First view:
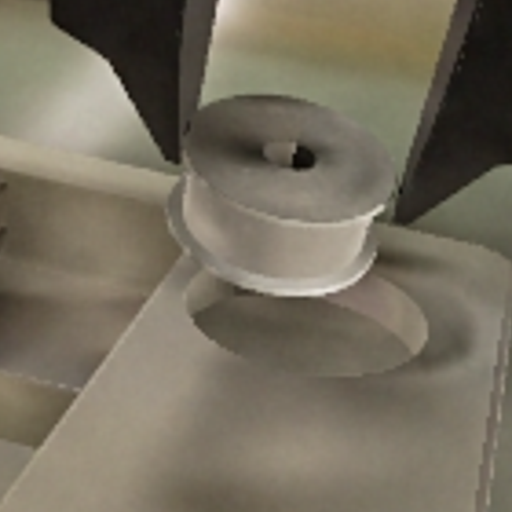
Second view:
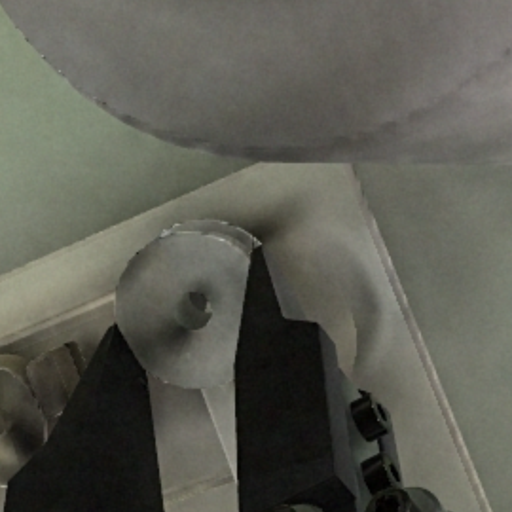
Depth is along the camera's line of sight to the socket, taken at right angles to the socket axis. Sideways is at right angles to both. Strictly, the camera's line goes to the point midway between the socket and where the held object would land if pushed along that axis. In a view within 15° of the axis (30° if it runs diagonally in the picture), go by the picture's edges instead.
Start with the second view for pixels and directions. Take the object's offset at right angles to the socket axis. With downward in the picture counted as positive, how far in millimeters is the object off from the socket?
-11.2 mm

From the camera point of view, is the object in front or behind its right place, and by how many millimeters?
Behind, 7.2 mm

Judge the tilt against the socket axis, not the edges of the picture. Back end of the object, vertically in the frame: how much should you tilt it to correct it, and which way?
11°, up

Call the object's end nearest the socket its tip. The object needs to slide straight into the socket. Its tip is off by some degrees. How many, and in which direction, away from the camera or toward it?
6 degrees, away from the camera.

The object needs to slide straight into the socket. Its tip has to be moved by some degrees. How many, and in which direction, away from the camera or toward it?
6 degrees, toward the camera.
